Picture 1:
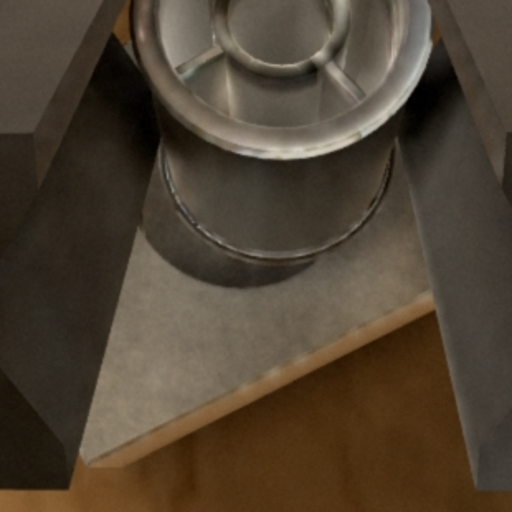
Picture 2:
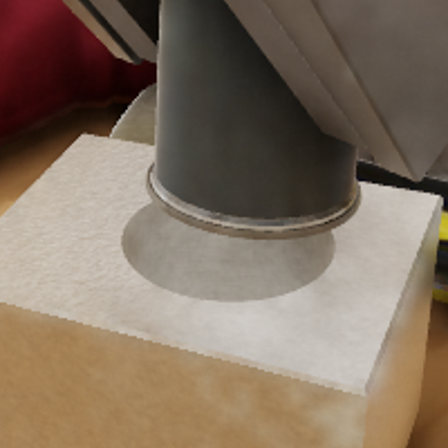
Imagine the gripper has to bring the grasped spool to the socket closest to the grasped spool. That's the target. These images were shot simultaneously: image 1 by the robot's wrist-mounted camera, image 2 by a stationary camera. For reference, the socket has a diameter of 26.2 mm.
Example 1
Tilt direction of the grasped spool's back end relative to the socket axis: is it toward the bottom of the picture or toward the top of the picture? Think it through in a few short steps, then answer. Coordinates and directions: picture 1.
Lower end at (277, 151)
30 mm back along its center line: (281, 29)
If it were straight, that would be at (283, 56)
The difference has a component of 27.2 px toward the top of the picture
At about 11.64 px/mm, that's 27.2 / 11.64 = 2.3 mm
Its back end leans asin(2.3 / 30) = 4° that way, so its lower end points toward the bottom of the picture
Final answer: up

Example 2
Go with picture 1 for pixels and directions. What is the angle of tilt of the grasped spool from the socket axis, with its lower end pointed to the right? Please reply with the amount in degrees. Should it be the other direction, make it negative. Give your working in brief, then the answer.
Lower end at (277, 151)
30 mm back along its center line: (281, 29)
If it were straight, that would be at (283, 56)
The difference has a component of 1.8 px to the left
At about 12.22 px/mm, that's 1.8 / 12.22 = 0.1 mm
Its back end leans asin(0.1 / 30) = 0° that way
Final answer: 0

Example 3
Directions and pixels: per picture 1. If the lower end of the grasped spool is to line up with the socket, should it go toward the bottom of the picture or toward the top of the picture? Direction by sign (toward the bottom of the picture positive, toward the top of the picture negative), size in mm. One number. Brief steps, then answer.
Lower end at (277, 151), socket at (241, 174)
Gap along the axis ≈ 9.2 mm
Pushed straight in, it lands at (275, 172)
Its miss has a component of 1.5 px toward the top of the picture
Scale that way ≈ 8.55 px/mm
Offset = 1.5 / 8.55 = 0.2 mm
Final answer: 0.2
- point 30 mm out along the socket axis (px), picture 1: (237, 92)
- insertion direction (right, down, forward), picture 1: [-0.01, 0.18, 0.98]
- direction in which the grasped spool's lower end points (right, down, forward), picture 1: [0.00, 0.26, 0.97]
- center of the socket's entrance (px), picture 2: (226, 239)
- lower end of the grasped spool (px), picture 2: (251, 187)
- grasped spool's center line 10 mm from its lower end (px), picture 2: (257, 109)
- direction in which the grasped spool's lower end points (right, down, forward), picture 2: [0.02, 0.91, 0.42]
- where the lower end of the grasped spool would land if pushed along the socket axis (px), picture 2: (250, 251)

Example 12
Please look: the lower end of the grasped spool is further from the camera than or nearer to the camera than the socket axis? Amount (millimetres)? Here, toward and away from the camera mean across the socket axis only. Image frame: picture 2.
2.6 mm nearer

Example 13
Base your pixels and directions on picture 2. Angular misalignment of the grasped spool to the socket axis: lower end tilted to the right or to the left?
left

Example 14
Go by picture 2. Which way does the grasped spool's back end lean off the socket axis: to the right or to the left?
right
